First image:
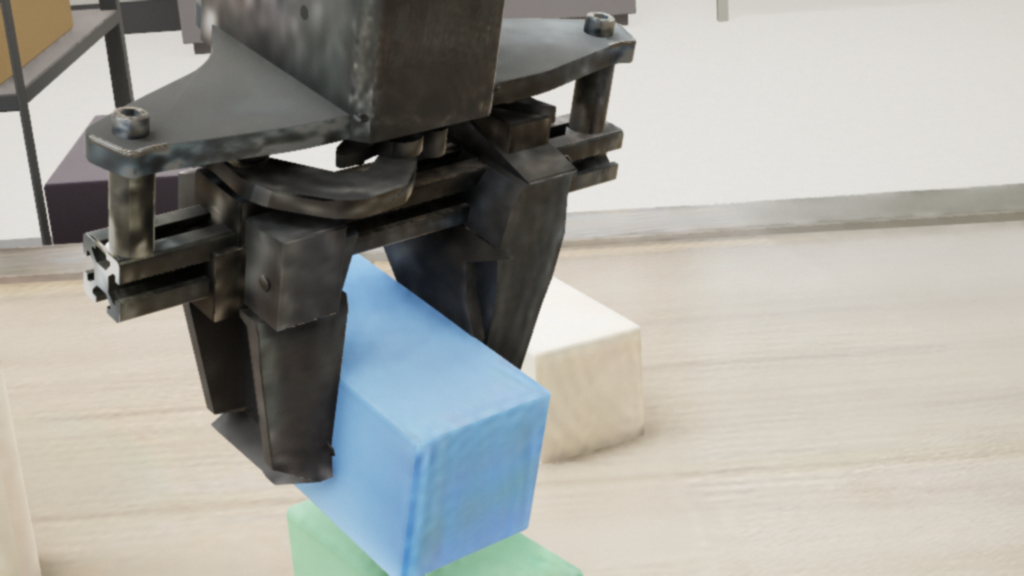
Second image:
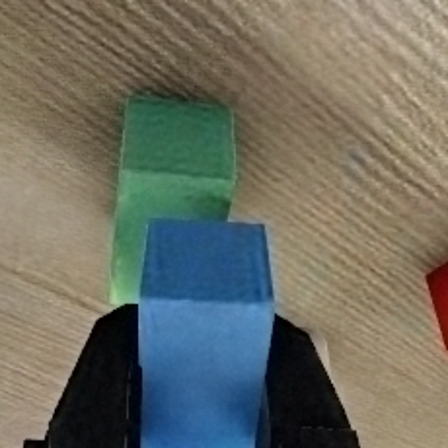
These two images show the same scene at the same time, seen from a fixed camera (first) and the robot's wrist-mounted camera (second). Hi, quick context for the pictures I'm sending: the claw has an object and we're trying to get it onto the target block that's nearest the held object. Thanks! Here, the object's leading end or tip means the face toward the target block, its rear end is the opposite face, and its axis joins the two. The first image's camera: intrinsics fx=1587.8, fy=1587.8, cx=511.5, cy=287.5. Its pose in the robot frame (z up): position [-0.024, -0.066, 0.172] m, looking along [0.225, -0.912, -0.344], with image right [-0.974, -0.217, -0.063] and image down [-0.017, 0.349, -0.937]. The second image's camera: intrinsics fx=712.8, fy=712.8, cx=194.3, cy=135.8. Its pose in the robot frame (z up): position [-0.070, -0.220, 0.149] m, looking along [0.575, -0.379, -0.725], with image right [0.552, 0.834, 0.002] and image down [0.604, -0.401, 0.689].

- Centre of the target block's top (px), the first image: [426, 536]
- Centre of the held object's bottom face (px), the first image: [364, 466]
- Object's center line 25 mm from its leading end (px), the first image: [376, 349]
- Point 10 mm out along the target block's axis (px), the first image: [421, 487]
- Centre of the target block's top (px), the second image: [165, 250]
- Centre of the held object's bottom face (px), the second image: [199, 311]
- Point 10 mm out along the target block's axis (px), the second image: [164, 281]
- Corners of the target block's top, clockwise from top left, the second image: [119, 171], [239, 183], [203, 313], [105, 305]
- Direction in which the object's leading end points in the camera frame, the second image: [0.01, -0.48, 0.88]
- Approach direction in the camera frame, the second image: [0.00, -0.69, 0.73]
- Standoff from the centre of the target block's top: 16.4 mm
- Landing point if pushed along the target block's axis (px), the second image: [199, 259]
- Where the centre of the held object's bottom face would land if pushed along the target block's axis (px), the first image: [373, 547]
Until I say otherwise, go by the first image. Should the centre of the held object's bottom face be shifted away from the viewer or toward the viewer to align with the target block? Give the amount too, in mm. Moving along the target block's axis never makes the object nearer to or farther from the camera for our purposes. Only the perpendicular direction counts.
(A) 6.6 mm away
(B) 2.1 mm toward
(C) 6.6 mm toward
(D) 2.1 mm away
D
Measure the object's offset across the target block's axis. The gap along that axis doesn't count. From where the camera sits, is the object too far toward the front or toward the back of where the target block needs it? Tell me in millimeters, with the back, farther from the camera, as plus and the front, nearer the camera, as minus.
-2.1 mm
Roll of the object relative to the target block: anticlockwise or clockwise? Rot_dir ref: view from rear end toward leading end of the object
Anticlockwise
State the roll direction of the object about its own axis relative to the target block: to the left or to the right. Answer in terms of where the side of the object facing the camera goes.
Right
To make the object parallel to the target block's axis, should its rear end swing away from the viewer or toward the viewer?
Away
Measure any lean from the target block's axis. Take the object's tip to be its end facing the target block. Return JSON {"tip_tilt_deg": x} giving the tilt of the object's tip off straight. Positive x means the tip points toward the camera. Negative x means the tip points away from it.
{"tip_tilt_deg": -11}
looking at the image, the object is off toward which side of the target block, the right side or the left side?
the left side
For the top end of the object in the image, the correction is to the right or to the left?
left
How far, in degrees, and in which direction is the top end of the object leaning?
10° to the right
